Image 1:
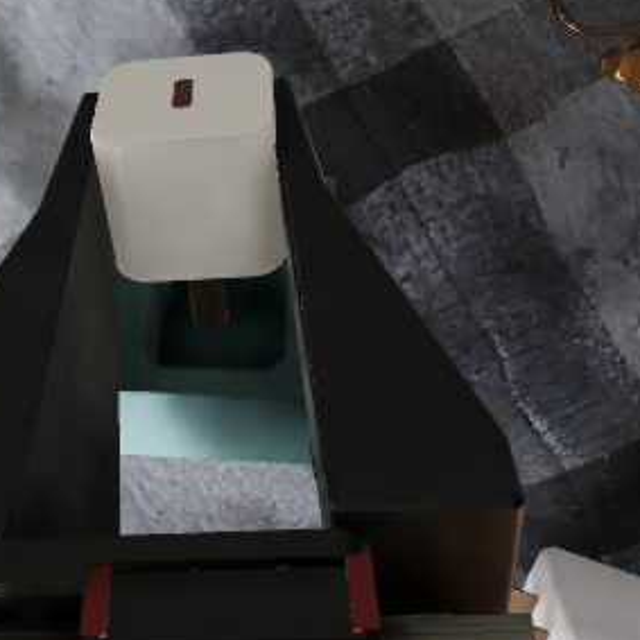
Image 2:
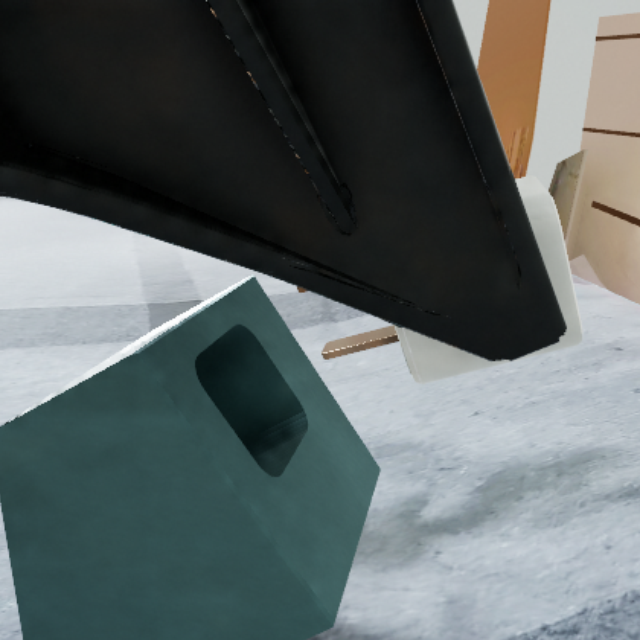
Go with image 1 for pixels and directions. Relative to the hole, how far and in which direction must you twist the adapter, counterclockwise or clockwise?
Twist it 4° clockwise.
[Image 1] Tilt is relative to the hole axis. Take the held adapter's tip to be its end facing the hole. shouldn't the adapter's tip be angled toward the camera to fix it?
no
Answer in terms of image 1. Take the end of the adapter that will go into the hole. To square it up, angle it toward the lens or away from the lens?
Away from the lens
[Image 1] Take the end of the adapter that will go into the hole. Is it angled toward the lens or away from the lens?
Toward the lens
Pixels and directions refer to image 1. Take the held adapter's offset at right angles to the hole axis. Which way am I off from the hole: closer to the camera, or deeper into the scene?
Closer to the camera.
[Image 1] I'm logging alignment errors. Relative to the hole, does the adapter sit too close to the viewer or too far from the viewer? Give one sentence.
It sits too close to the viewer.
